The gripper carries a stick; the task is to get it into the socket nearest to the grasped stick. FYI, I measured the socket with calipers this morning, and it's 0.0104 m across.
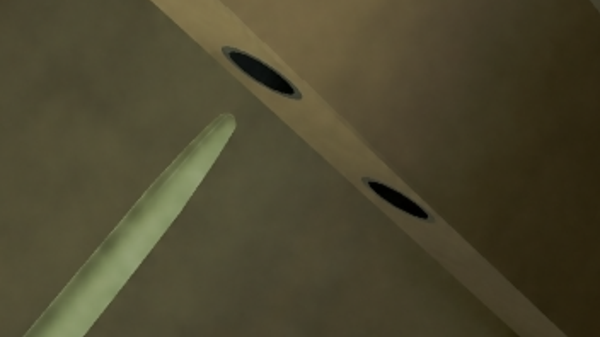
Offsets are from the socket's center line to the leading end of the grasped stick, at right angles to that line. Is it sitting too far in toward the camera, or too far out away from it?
Too far in toward the camera
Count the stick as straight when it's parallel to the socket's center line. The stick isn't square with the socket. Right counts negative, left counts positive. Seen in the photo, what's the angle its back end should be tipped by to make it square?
-6°
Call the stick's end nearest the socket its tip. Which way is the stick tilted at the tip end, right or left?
Right
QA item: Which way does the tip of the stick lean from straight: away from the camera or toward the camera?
The tip leans 17° away from the camera.
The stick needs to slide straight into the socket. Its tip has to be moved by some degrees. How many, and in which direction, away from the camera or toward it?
17 degrees, toward the camera.
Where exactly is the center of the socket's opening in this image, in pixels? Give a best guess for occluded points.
(261, 73)
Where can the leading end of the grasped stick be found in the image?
(230, 117)
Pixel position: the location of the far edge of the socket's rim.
(257, 80)
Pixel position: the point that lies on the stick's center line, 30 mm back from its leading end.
(96, 282)
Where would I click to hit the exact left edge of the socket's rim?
(229, 52)
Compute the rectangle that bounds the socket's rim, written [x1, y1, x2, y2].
[229, 51, 294, 94]
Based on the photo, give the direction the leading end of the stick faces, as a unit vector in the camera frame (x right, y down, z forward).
[0.55, -0.66, 0.51]
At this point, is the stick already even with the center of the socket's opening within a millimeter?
no
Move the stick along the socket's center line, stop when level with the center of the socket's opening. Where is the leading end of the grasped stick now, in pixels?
(262, 68)
